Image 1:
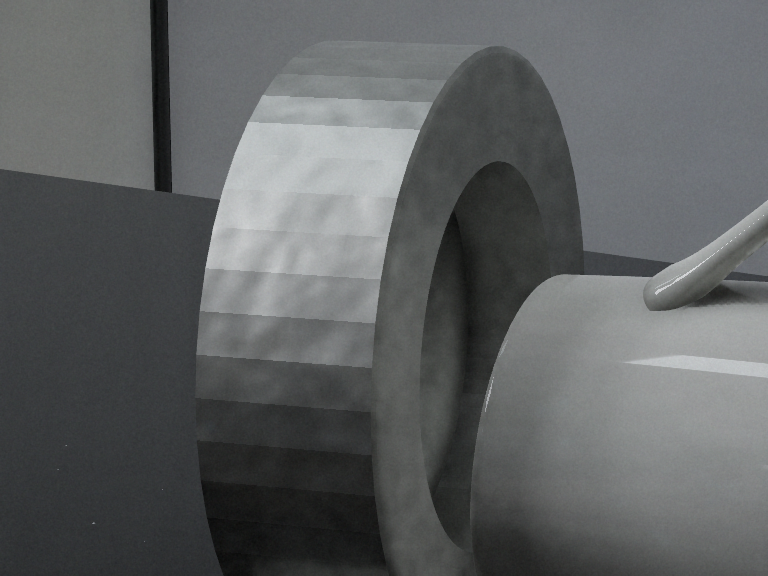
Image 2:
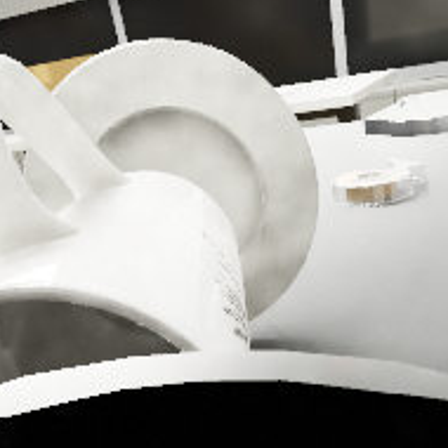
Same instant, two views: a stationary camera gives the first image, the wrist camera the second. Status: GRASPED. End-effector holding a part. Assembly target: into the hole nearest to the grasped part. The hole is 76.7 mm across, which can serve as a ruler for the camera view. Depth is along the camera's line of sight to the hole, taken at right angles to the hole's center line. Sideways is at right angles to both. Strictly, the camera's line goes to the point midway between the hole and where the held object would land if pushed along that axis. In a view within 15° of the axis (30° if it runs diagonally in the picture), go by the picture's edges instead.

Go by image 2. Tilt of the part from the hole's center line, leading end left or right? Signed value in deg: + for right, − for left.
0
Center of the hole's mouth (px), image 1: [489, 356]
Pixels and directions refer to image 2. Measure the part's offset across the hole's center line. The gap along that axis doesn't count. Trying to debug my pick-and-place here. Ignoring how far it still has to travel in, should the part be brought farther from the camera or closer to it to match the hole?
Closer
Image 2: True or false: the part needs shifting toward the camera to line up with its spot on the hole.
True
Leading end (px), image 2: [154, 257]
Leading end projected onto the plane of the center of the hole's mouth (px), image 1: [472, 445]
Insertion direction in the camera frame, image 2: [-0.03, -0.48, 0.88]
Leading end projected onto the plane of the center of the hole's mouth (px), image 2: [158, 247]
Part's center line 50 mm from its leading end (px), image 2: [132, 310]
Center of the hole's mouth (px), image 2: [173, 207]
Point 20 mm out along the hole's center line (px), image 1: [587, 363]
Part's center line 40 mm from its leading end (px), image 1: [736, 481]
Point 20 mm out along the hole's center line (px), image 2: [168, 219]
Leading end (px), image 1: [538, 451]
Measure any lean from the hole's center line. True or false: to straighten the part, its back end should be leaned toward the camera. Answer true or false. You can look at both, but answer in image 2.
true
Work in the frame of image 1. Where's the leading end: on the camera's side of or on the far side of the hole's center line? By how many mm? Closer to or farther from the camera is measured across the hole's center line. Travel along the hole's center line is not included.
Camera's side, 6.1 mm
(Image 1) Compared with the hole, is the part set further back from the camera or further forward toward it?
Further forward
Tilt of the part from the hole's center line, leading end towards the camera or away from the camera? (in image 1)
Away
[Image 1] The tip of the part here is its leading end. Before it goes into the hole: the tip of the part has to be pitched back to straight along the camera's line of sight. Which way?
Toward the lens
